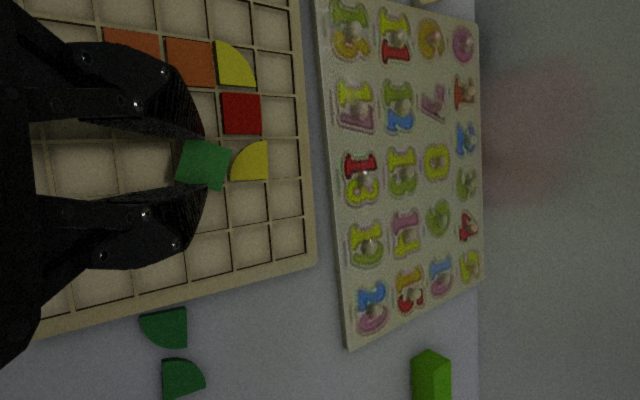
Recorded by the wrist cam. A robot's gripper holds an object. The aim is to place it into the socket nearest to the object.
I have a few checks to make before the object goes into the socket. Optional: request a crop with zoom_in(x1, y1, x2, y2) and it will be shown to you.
zoom_in(140, 120, 240, 220)
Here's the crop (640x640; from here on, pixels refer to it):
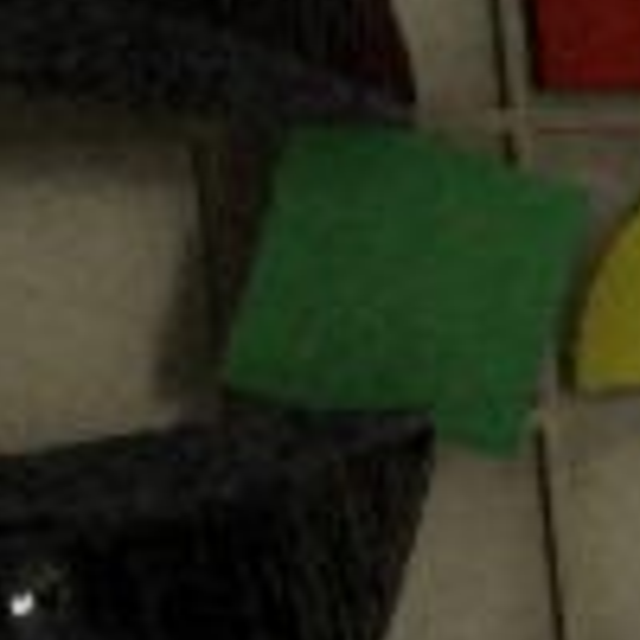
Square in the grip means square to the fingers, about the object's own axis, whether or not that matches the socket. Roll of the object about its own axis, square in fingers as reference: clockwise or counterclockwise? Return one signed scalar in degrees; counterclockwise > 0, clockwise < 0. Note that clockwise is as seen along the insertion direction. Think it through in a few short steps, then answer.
Across its leading end, its midline runs from (365, 421) to (446, 148)
Square in the fingers, that would run from (413, 426) to (398, 140)
So it's rolled about 18° clockwise
Answer: -18
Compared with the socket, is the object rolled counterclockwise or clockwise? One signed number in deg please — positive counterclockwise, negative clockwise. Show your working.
Across its leading end, its midline runs from (365, 421) to (446, 148)
Matched to the socket, that would run from (420, 425) to (390, 140)
So it's rolled about 21° clockwise
Answer: -21
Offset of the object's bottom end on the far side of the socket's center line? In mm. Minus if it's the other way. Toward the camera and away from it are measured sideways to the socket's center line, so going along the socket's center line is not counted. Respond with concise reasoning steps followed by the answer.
Leading end at (405, 284), socket at (388, 278)
Gap along the axis ≈ 12.8 mm
Pushed straight in, it lands at (368, 286)
Its miss has a component of 21.0 px closer to the camera
Scale that way ≈ 10.43 px/mm
Offset = 21.0 / 10.43 = 2.0 mm
Answer: -2.0
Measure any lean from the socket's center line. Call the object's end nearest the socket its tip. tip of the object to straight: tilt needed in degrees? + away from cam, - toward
-9°
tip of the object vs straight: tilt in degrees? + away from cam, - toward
+9°
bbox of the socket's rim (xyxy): [219, 129, 542, 436]
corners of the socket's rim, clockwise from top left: (219, 135), (514, 129), (542, 408), (254, 436)
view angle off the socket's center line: 15°
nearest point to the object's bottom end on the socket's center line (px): (426, 275)
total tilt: 9°
